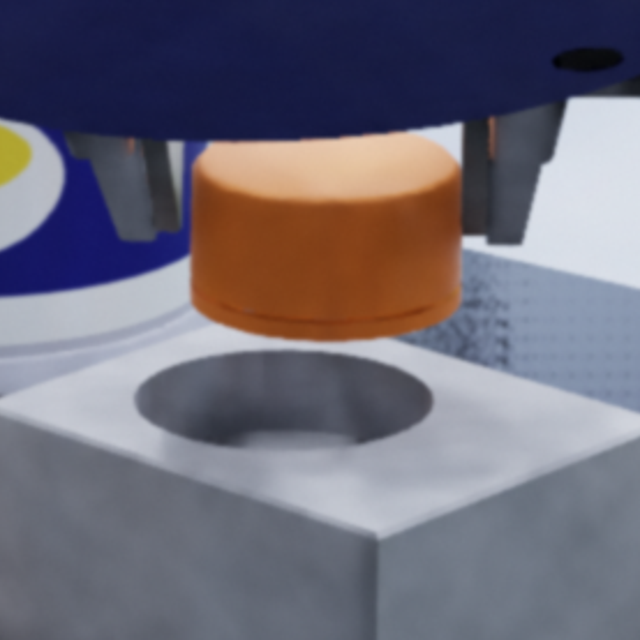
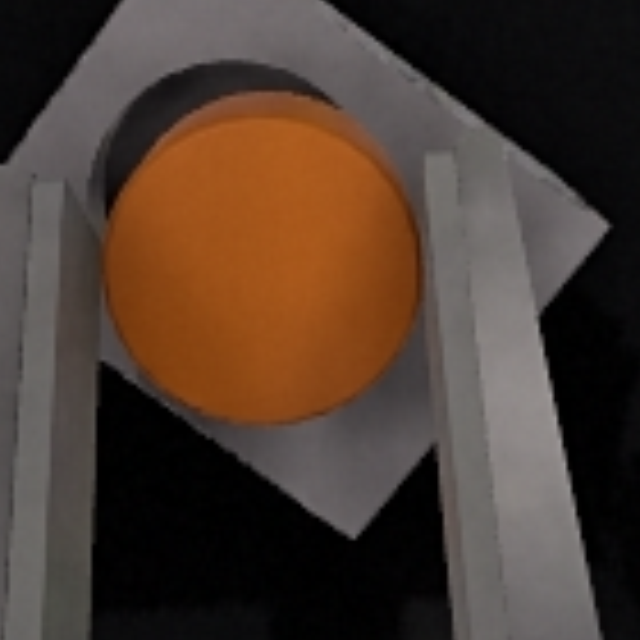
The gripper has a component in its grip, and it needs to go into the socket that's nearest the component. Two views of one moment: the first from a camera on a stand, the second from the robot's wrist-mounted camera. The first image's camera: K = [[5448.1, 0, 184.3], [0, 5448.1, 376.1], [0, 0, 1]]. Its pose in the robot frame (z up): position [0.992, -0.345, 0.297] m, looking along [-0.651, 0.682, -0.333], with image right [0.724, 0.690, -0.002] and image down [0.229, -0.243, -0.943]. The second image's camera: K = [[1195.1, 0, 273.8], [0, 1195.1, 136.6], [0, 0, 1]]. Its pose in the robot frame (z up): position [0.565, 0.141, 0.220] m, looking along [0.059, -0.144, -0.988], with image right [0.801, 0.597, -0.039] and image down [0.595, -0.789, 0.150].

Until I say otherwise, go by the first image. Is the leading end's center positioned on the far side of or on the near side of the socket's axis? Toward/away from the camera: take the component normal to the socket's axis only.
near side
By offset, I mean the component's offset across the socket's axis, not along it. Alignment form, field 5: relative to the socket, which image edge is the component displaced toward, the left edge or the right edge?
Right edge
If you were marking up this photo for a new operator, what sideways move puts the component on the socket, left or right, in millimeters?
Left, 4.9 mm
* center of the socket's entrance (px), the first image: (283, 398)
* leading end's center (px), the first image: (325, 301)
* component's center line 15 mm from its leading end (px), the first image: (326, 181)
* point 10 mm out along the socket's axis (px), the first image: (284, 320)
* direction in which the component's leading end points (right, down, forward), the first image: [0.00, 0.94, 0.33]
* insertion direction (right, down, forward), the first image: [0.00, 0.94, 0.33]
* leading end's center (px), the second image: (268, 233)
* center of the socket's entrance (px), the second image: (232, 206)
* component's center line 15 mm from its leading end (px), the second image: (262, 268)
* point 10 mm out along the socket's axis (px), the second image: (226, 224)
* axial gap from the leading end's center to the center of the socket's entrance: 12.8 mm
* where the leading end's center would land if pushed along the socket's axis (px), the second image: (273, 210)
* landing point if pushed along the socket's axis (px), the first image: (324, 401)
